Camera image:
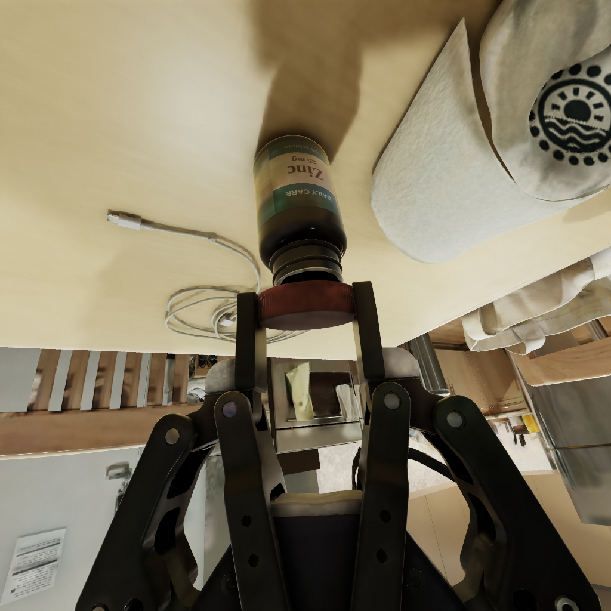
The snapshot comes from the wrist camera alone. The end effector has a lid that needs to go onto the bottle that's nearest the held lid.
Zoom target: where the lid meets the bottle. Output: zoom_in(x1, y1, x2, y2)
zoom_in(160, 170, 380, 390)
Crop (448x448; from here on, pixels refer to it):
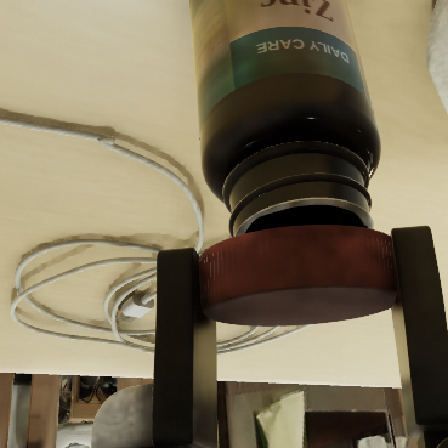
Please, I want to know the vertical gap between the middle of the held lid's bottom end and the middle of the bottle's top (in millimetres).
15.4 mm
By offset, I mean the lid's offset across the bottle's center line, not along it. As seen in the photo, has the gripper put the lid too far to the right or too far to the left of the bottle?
It has put it too far to the left.
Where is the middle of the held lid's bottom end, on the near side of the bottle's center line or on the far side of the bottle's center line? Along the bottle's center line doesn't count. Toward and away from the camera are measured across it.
Near side
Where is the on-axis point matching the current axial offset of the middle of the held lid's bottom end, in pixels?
(312, 296)
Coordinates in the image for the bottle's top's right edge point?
(374, 229)
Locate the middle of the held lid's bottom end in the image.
(299, 257)
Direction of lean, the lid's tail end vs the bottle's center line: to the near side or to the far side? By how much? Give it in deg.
Far side, 12°
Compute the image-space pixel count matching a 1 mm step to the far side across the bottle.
2.0
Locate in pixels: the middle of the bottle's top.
(304, 239)
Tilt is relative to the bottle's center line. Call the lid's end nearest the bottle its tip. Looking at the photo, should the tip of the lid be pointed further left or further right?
It should be pointed further left.
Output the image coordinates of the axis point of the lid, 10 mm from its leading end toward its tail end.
(302, 304)
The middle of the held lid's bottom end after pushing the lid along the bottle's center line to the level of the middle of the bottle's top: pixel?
(289, 195)
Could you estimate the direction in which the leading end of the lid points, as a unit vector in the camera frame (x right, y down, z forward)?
[-0.07, -0.97, 0.24]
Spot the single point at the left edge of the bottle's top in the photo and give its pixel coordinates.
(233, 250)
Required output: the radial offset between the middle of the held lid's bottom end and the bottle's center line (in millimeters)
20.6 mm
